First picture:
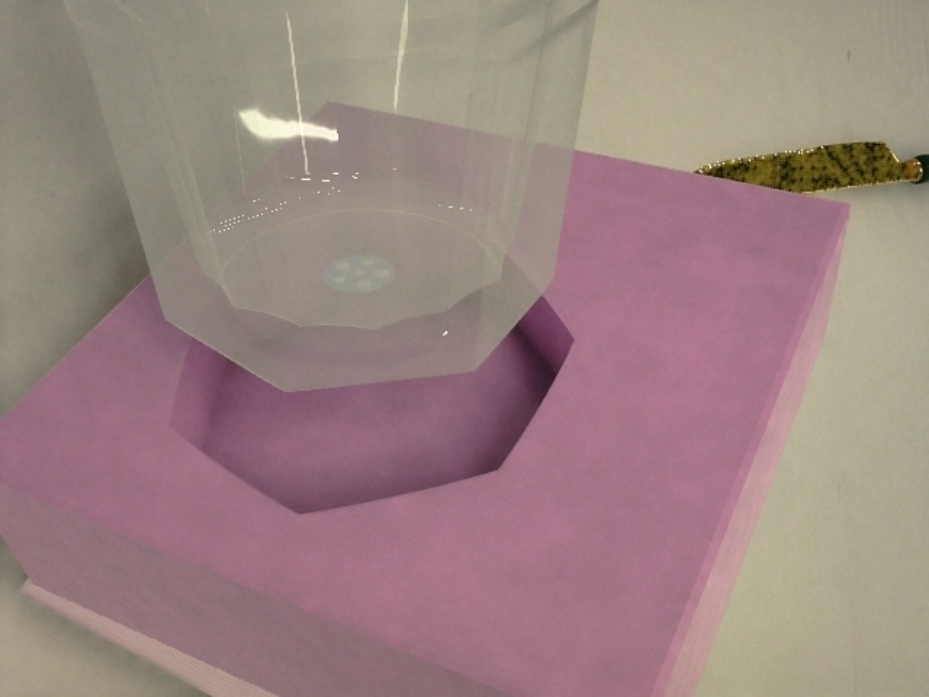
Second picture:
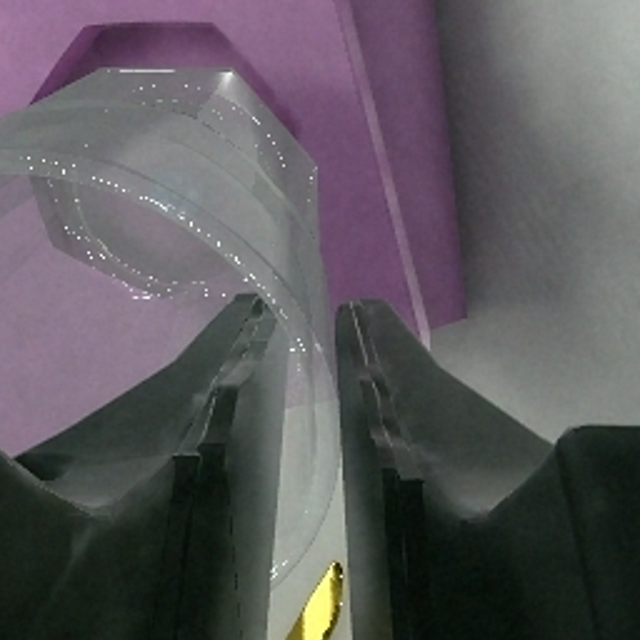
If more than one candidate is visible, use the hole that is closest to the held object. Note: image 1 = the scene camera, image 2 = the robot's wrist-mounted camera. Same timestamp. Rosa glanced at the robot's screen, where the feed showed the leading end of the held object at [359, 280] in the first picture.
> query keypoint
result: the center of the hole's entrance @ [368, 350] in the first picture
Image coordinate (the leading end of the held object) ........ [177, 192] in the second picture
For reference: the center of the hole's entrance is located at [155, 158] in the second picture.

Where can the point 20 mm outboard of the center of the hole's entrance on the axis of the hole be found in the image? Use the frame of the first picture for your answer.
[350, 261]
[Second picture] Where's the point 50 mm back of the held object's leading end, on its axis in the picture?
[119, 295]
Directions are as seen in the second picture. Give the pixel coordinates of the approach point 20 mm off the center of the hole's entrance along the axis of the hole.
[131, 174]
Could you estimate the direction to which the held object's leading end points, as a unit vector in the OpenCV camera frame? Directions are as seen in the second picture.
[0.10, -0.36, 0.93]
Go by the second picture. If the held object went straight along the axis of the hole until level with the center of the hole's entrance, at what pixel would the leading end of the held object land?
[185, 185]
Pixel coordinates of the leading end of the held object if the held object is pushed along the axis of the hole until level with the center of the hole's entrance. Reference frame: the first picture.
[366, 313]
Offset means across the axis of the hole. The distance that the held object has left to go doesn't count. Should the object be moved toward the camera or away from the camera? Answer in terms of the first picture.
toward the camera
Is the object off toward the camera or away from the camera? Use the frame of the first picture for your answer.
away from the camera
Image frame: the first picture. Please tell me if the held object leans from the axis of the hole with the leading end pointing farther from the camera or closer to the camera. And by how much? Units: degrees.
Closer, 7°
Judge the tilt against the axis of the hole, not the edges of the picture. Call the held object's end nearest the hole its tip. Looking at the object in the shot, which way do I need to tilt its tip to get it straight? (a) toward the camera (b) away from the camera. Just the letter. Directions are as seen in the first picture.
b
